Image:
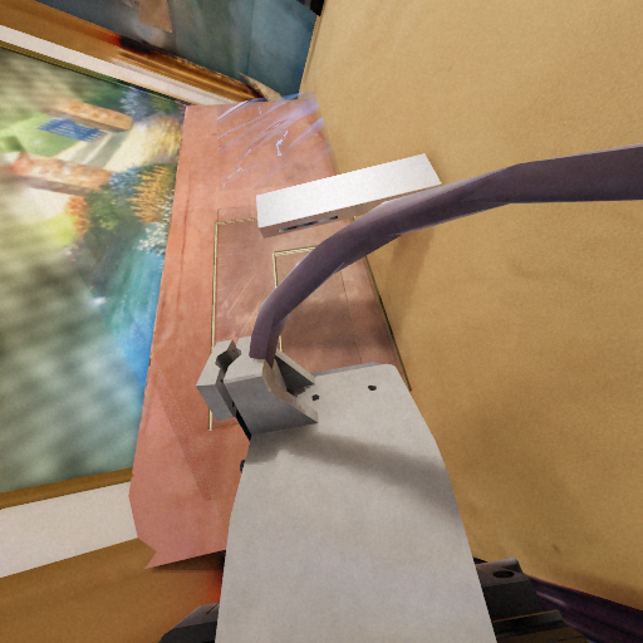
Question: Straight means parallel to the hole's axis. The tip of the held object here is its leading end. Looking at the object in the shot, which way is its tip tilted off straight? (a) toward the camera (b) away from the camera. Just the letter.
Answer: a

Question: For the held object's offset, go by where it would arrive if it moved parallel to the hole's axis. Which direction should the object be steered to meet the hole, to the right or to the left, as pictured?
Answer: It should be steered to the right.

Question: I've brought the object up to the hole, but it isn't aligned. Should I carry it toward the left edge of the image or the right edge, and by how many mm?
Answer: The right edge, 7 mm

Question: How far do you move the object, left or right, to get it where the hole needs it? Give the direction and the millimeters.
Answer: 7 mm right

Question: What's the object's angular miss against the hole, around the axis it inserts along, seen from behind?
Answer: 3.9 degrees clockwise
